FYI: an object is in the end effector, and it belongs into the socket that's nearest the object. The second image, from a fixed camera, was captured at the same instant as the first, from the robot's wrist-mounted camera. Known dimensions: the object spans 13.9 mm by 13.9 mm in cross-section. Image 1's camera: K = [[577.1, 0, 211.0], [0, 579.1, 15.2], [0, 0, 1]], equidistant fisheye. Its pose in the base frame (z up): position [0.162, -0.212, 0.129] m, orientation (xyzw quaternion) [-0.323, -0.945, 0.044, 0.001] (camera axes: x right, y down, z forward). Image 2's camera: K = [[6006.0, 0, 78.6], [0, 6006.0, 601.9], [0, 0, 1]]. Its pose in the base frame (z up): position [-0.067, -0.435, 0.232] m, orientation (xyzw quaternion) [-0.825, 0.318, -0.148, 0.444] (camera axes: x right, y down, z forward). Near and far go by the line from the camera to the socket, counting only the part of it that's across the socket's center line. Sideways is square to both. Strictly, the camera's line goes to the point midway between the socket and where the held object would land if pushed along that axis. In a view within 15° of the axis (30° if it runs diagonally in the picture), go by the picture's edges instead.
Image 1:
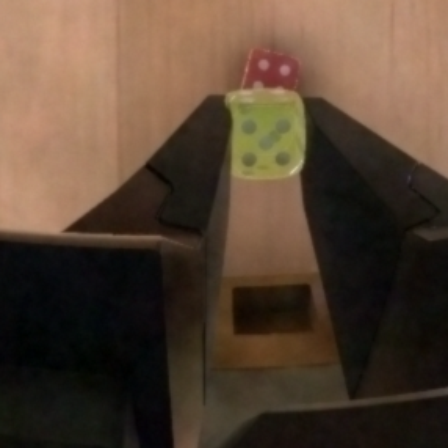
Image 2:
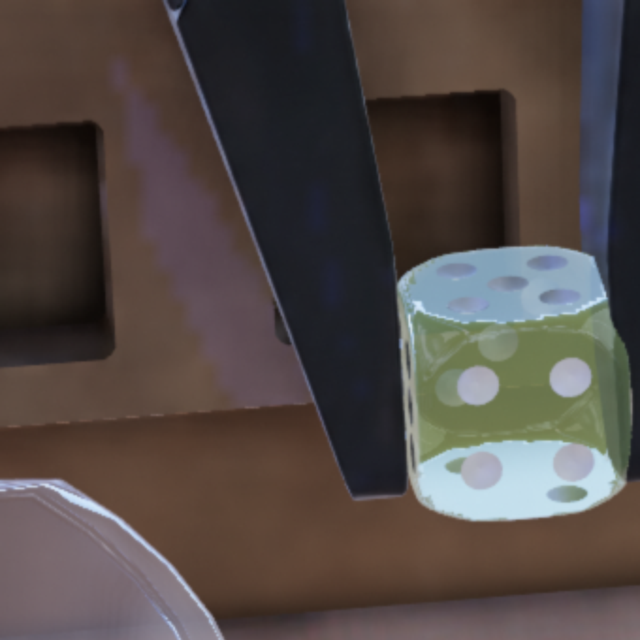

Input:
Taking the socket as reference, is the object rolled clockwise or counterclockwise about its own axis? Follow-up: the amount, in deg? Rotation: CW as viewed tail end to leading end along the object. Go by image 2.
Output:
counterclockwise, 1 degree
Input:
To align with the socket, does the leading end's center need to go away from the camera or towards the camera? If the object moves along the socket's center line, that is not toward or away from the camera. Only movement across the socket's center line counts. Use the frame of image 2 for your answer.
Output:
away
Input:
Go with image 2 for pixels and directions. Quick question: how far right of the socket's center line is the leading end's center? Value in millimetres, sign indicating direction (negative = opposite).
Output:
+3.1
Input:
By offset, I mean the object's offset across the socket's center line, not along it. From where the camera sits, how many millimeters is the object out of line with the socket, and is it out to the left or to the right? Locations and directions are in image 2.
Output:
3.1 mm, to the right
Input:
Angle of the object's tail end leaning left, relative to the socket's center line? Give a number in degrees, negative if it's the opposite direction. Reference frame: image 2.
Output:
+2
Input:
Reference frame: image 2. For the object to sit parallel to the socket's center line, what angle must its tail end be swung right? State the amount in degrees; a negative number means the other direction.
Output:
+2
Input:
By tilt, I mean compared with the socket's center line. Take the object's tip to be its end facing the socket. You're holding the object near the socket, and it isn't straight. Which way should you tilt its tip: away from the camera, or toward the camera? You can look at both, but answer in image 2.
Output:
away
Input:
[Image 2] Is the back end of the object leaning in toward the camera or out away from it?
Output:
away
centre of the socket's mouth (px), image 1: (274, 308)
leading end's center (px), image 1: (262, 167)
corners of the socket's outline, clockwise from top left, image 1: (231, 287), (309, 283), (321, 330), (232, 335)
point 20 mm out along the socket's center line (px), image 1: (274, 230)
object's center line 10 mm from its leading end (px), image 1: (262, 116)
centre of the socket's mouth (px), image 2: (394, 218)
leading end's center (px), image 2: (498, 342)
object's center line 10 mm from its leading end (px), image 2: (518, 400)
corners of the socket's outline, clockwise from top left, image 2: (264, 107), (515, 88), (522, 326), (275, 346)
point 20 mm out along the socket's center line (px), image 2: (432, 306)
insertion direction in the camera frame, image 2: [-0.08, -0.36, 0.93]
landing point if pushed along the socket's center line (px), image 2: (428, 183)
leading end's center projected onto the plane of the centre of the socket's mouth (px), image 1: (263, 315)
